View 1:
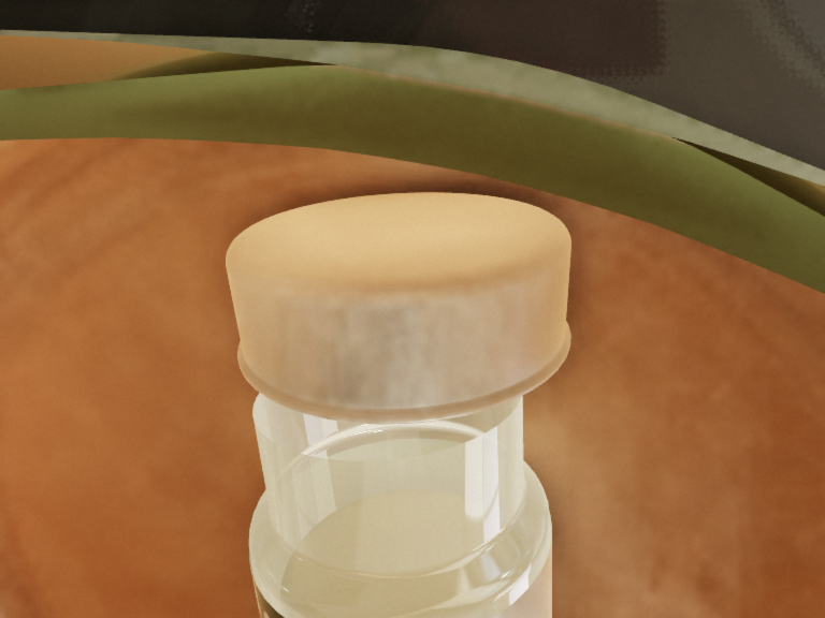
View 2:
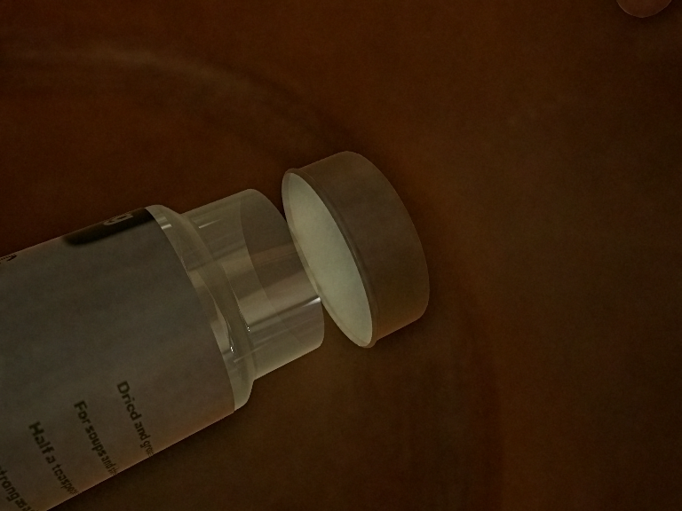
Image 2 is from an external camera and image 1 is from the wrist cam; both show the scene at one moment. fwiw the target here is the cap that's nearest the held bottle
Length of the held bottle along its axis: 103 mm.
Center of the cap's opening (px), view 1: (404, 329)
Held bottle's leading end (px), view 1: (388, 386)
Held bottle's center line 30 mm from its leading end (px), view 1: (405, 565)
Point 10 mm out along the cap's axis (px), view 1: (408, 397)
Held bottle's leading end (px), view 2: (279, 270)
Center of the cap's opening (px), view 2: (325, 260)
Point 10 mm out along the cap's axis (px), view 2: (282, 280)
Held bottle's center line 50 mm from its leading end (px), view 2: (29, 379)
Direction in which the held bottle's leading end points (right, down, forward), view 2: [0.84, -0.38, 0.39]
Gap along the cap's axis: 9 mm
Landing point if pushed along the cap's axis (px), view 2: (318, 252)
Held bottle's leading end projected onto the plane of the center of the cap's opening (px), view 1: (383, 325)
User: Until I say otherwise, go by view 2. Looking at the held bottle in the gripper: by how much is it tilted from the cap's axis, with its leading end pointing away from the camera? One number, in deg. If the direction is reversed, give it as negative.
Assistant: 6.5
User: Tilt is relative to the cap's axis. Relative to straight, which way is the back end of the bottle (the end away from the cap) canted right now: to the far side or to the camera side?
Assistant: Camera side
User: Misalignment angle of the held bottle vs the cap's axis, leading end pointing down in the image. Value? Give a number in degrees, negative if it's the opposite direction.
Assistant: 0.5
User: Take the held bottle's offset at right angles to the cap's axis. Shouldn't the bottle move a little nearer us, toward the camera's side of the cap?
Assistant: Yes
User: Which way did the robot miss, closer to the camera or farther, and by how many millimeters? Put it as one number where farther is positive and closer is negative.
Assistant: +2 mm
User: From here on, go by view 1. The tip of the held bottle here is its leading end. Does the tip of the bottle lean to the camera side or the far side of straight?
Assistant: It leans to the far side, by 6.4°.
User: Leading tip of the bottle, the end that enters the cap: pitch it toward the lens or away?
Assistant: Toward the lens
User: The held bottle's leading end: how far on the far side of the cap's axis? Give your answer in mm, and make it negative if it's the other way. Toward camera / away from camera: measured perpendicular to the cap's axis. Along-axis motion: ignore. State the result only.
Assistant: 2
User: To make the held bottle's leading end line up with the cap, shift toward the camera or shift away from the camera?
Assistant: Toward
